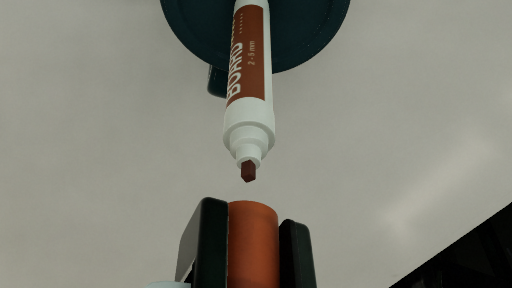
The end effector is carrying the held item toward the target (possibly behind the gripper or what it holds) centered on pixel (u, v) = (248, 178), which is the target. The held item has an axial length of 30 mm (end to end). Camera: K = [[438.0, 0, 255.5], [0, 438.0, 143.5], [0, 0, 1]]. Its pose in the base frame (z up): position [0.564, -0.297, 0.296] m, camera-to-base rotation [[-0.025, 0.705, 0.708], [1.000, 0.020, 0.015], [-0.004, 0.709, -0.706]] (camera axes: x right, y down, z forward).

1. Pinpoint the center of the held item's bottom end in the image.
x=246, y=216

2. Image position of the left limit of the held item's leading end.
x=215, y=215

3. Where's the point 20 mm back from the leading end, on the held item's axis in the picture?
x=241, y=284

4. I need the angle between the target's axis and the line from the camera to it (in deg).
50°

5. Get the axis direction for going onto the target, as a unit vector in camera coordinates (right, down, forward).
[0.00, -0.71, 0.71]

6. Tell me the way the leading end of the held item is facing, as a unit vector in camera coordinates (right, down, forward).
[0.05, -0.76, 0.64]

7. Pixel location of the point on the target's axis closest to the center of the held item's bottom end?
x=247, y=217

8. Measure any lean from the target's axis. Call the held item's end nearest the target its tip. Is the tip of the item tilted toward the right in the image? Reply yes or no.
yes

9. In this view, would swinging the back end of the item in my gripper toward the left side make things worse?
Yes

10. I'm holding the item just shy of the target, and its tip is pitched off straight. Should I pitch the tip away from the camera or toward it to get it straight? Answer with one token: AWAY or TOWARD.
AWAY

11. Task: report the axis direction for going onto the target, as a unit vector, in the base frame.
[0.00, 0.00, -1.00]

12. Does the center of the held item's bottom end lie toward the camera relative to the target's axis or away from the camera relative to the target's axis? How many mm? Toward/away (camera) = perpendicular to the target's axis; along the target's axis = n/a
Toward, 0.1 mm

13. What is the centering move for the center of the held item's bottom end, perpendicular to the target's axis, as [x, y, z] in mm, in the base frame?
[0.1, 0.2, 0.0]

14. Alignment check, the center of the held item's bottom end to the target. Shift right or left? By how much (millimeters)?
Right, 0.2 mm

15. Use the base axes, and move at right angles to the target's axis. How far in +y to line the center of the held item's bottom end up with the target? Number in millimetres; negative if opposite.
+0.2

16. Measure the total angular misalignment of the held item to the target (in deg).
5°
